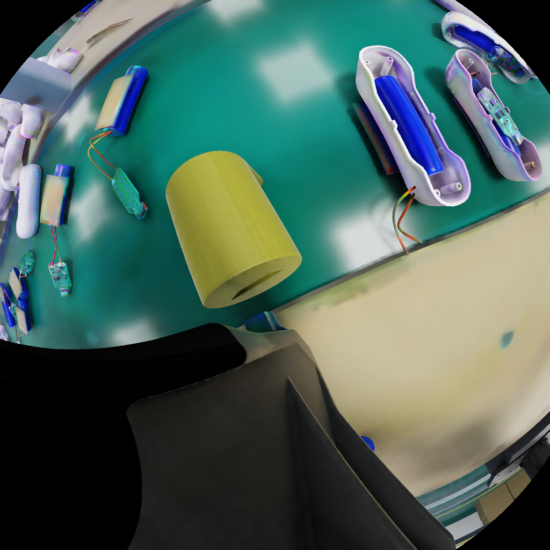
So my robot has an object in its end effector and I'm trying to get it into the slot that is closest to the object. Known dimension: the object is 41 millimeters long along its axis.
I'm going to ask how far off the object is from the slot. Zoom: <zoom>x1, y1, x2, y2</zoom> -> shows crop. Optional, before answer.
<zoom>210, 230, 340, 360</zoom>
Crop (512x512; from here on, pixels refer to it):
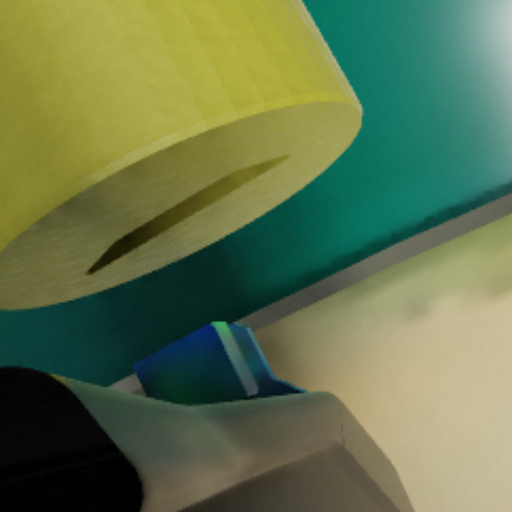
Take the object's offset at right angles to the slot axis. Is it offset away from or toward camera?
Away
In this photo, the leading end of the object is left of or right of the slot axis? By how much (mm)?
4.4 mm left
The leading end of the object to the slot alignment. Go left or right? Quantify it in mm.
4.4 mm right
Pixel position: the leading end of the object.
[180, 341]
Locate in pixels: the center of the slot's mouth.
[174, 216]
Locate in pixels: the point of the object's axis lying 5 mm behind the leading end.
[203, 390]
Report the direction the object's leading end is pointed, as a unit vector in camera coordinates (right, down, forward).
[-0.44, -0.87, 0.22]
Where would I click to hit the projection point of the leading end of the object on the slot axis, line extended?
[221, 312]
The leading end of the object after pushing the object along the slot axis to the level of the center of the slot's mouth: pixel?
[137, 252]
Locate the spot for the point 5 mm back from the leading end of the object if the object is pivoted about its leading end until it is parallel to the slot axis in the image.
[203, 390]
